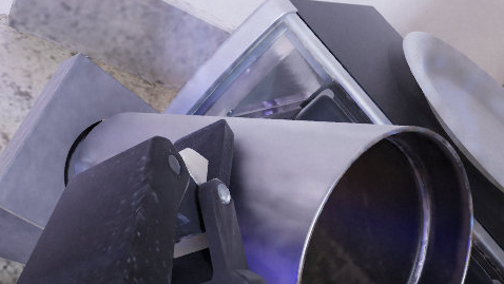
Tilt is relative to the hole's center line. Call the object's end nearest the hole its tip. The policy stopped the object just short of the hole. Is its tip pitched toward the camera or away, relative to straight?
Its tip is pitched away from the camera.

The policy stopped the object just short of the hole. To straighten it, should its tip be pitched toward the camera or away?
Its tip should be pitched toward the camera.

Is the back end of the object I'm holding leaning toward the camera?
Yes.

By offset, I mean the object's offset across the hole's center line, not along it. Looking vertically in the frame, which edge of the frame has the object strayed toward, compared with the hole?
The top edge

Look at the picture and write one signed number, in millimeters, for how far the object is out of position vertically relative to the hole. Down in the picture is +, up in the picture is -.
-4 mm

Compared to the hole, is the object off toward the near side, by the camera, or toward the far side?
Toward the far side, 2 mm.

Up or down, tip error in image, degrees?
Up 8°

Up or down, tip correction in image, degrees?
Down 8°
